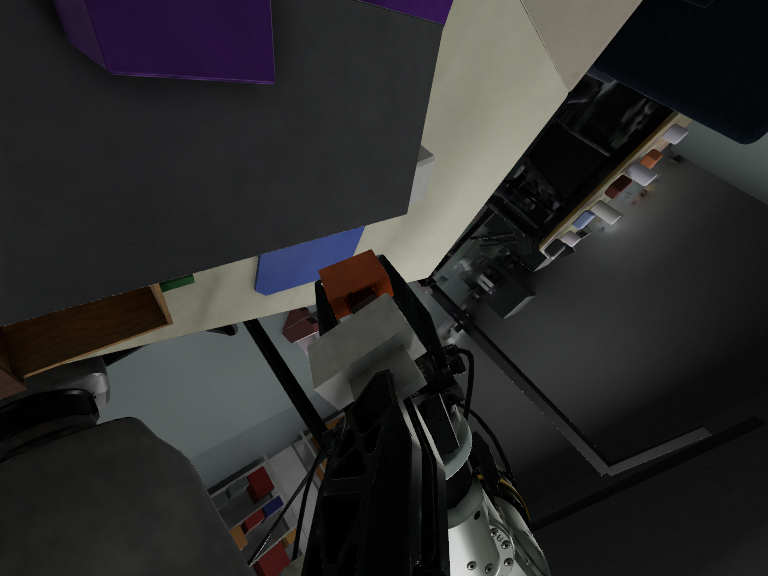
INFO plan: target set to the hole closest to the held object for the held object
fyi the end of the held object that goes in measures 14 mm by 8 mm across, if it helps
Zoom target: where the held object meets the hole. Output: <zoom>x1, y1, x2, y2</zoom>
<zoom>290, 270, 440, 420</zoom>
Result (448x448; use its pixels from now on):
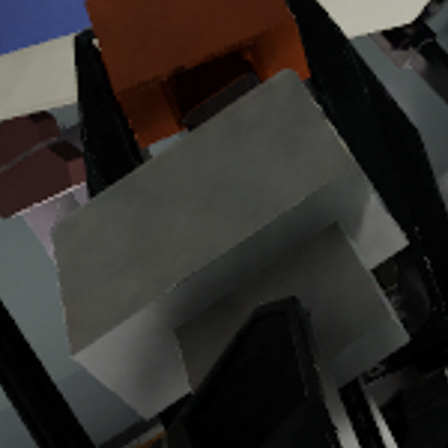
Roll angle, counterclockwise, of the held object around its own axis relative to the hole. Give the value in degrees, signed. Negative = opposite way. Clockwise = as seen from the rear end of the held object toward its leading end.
14
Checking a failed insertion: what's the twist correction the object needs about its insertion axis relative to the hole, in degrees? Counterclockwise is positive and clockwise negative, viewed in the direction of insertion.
-14°
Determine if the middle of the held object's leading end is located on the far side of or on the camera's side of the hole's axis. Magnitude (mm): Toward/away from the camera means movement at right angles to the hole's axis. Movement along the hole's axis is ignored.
Far side, 2.3 mm
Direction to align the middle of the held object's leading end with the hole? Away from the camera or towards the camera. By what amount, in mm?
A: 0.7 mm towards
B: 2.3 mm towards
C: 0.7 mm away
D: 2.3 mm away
B
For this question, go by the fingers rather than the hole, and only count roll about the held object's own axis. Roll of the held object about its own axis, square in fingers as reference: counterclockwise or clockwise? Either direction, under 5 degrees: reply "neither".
neither
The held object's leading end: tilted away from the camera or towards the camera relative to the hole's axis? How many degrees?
Away, 7 degrees
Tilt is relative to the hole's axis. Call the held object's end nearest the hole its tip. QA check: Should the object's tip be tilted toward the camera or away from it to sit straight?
The tip should be tilted 7° toward the camera.
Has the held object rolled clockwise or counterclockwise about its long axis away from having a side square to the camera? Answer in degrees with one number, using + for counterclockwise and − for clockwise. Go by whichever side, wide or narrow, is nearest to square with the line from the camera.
10
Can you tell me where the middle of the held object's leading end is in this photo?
[224, 101]
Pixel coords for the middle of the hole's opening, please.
[217, 84]
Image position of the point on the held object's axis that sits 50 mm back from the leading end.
[325, 308]
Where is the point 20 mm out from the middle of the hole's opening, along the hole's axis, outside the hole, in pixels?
[252, 163]
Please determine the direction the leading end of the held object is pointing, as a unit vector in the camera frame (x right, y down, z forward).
[-0.30, -0.47, 0.83]
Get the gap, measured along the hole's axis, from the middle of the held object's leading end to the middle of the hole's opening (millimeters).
2.1 mm
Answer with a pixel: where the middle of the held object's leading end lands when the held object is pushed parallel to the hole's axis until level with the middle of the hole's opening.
[221, 94]
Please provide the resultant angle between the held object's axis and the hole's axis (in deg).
7 degrees
